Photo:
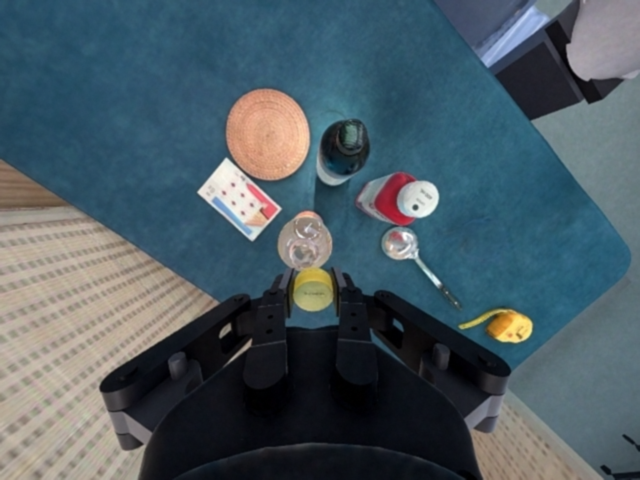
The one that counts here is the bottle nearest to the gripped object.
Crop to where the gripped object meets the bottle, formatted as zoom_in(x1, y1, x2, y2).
zoom_in(250, 220, 350, 320)
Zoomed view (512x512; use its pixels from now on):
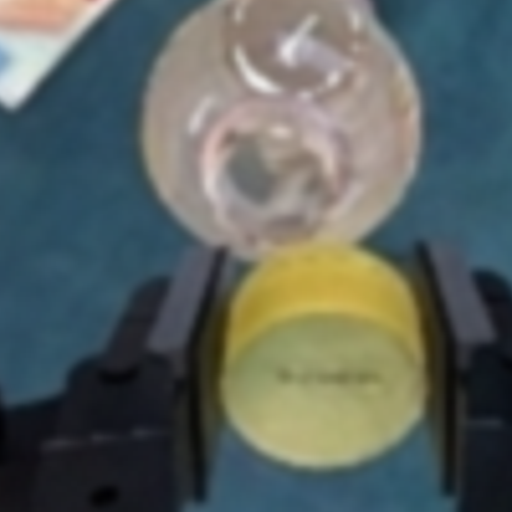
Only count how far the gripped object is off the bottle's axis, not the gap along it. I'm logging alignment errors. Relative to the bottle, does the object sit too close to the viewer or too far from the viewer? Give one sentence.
It sits too far from the viewer.
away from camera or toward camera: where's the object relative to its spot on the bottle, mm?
away from camera, 12 mm
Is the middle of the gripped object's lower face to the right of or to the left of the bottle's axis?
right
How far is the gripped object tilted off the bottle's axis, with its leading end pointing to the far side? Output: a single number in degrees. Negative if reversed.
-13.4
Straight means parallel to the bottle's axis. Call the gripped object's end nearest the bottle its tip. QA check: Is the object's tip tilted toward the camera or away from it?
The tip is tilted 13.4° toward the camera.
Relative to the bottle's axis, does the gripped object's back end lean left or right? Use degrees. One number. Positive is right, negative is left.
1.1
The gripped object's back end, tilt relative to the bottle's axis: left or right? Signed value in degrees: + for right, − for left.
1.1
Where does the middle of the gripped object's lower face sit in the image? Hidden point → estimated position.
(324, 320)
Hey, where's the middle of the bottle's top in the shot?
(272, 188)
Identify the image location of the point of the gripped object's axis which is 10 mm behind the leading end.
(324, 362)
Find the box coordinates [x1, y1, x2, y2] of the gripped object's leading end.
[230, 242, 416, 392]
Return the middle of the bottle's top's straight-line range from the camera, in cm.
18.3 cm
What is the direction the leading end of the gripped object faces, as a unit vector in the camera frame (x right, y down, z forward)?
[-0.04, -0.43, 0.90]
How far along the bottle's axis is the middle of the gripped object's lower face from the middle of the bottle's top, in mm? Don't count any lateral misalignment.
Unclear at this size: probably 20 to 39 mm. A closer look would settle it.
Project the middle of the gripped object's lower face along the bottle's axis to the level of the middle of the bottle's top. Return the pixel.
(323, 252)
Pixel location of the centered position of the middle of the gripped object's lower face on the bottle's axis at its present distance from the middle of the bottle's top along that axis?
(262, 245)
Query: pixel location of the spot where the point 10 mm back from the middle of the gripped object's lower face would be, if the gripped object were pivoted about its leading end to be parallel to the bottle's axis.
(324, 349)
